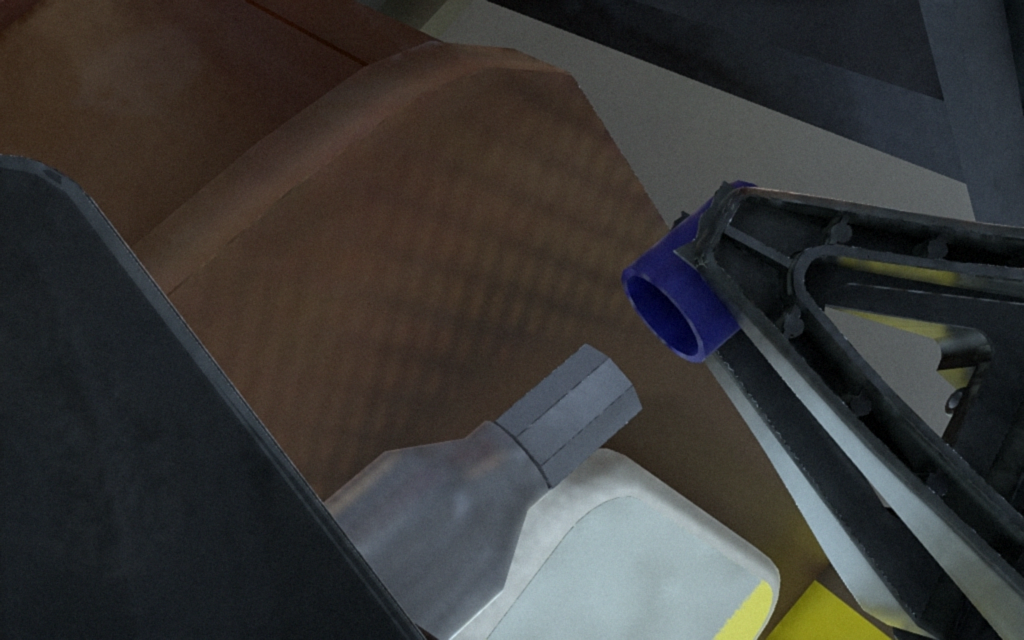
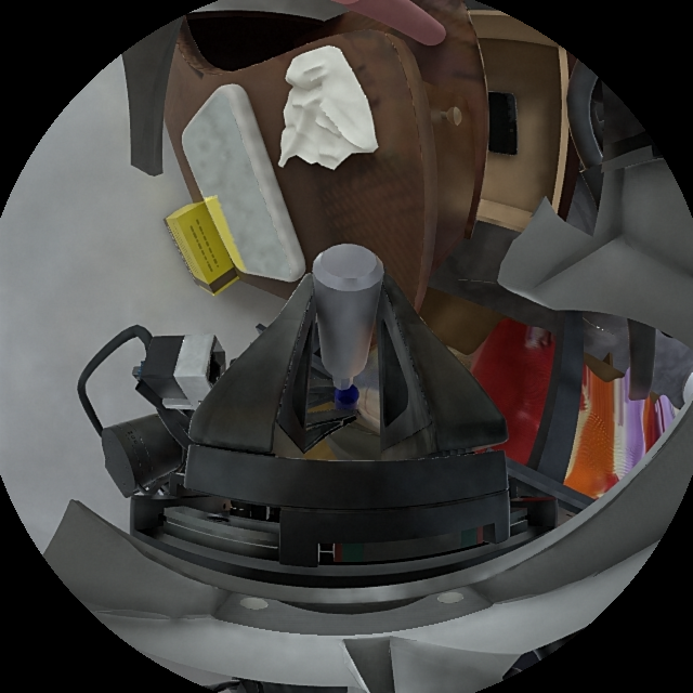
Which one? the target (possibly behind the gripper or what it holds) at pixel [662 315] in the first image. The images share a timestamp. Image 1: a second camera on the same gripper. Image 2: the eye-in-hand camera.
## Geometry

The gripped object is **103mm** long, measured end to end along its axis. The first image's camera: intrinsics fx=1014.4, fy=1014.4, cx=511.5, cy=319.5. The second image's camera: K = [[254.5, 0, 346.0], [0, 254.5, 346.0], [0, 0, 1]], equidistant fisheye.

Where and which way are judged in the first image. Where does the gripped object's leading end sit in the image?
(609, 379)

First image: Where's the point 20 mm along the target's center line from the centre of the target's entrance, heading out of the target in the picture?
(561, 399)

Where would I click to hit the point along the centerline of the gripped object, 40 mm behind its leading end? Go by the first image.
(406, 557)

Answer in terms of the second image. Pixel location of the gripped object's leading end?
(342, 381)

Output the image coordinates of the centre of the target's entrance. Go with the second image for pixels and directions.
(346, 394)

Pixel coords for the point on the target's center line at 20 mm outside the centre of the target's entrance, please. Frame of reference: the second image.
(347, 380)

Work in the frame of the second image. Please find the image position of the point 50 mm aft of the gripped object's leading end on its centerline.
(344, 341)

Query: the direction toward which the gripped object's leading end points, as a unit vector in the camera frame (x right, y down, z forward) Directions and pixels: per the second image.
[-0.03, 0.53, 0.85]

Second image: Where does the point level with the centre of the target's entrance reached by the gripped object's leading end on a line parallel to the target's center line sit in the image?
(342, 388)

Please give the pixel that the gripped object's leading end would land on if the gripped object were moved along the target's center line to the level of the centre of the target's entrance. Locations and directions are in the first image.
(664, 333)

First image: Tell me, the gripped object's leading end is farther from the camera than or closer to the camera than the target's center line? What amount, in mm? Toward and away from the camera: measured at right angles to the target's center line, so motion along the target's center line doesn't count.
Farther, 5 mm

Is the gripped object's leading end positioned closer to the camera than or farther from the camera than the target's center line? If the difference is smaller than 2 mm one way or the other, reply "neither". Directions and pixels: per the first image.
Farther

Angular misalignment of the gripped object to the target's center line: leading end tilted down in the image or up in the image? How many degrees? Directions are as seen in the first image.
Up, 1°

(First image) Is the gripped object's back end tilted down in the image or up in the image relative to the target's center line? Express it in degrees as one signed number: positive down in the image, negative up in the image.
1

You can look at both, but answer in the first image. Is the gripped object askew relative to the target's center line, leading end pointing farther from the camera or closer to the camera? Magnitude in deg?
Farther, 4°

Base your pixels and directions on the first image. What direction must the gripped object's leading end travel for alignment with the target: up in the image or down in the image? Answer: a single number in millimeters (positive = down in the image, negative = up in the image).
-2

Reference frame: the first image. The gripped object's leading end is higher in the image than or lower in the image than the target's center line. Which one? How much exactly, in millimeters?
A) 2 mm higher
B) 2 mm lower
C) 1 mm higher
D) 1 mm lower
B
